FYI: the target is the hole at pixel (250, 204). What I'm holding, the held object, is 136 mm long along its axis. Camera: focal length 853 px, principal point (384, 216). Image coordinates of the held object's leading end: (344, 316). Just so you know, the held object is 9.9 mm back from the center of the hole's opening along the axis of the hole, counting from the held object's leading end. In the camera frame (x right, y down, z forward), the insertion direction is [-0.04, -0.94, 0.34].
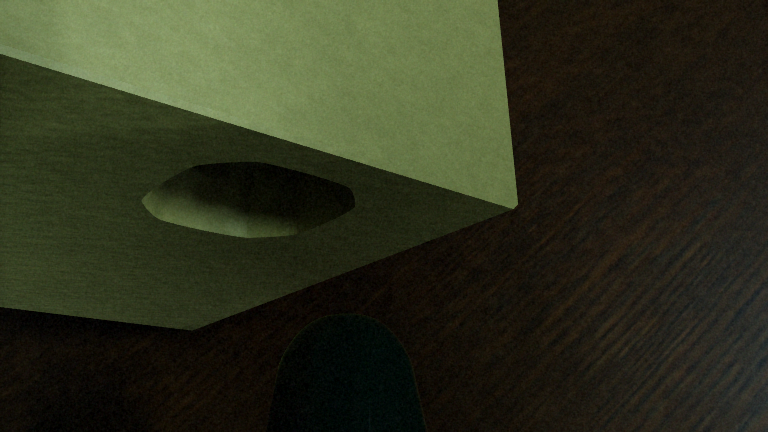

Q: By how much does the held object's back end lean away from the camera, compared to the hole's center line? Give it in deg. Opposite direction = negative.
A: 0
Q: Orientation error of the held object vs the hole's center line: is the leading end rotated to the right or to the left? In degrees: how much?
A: 0 degrees
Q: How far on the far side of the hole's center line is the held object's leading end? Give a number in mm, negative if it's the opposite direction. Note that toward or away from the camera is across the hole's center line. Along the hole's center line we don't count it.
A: 11
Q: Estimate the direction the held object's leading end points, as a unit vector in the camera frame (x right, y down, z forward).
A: [-0.03, -0.94, 0.33]
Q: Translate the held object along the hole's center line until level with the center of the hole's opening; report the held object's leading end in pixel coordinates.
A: (342, 236)
